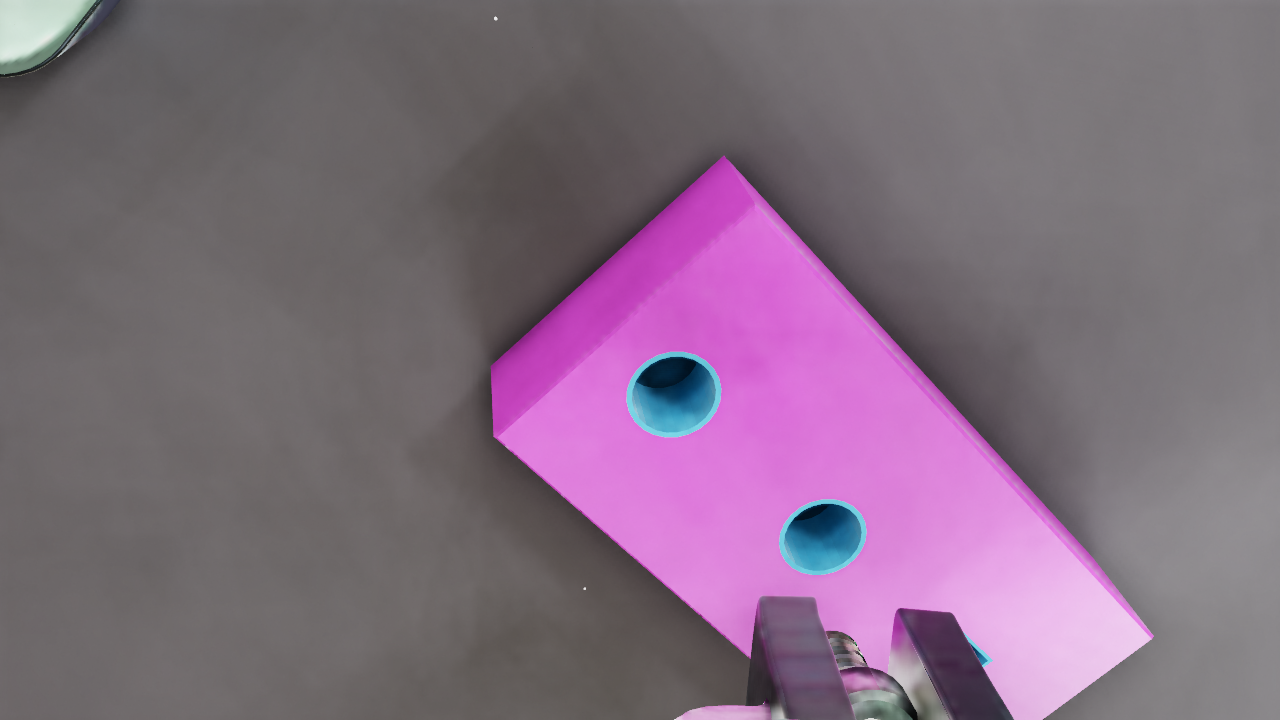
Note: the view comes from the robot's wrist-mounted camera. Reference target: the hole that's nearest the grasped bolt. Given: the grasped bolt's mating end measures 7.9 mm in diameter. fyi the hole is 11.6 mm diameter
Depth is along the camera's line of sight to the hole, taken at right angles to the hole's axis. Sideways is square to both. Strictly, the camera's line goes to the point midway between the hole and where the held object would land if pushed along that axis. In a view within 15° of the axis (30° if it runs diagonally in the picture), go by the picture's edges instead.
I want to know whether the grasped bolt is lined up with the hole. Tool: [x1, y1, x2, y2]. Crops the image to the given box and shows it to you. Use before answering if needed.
[640, 400, 960, 720]
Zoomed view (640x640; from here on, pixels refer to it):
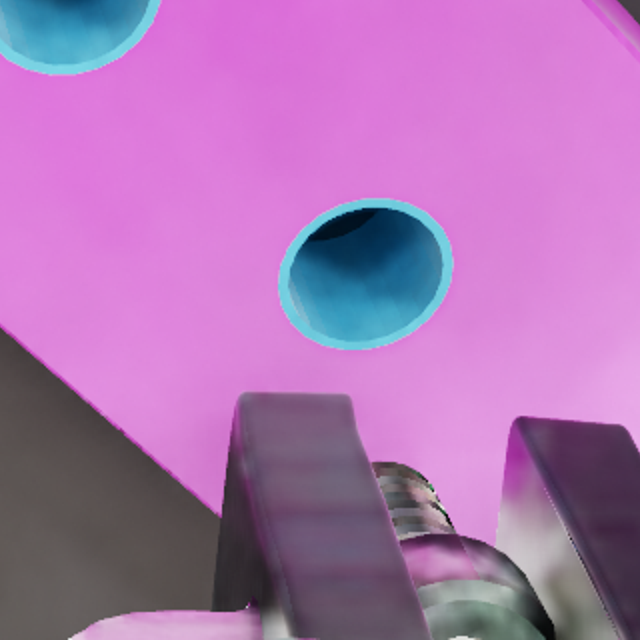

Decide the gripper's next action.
Swing the grasped bolt's back end 14 degrees away from the viewer, pivoting on its leading end. Shift the grasped bolt 5.6 mm to the right. Then guide it straight in.

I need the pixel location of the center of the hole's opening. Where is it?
(365, 275)

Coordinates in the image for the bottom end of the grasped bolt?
(381, 518)

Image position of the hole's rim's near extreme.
(340, 214)

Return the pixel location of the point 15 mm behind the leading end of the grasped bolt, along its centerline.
(429, 623)

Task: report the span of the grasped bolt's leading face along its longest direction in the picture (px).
122 px

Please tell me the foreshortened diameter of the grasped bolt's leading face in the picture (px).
112 px

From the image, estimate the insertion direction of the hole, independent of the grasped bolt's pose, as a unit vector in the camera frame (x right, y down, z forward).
[-0.12, -0.42, 0.90]

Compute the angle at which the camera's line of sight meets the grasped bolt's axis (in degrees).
26 degrees

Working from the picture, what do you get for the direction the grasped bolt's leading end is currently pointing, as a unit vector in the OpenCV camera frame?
[-0.05, -0.19, 0.98]

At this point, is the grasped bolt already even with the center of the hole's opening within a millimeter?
no

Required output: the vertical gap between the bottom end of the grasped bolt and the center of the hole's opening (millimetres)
25.5 mm

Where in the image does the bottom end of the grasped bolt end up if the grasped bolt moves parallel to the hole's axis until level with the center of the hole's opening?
(294, 302)
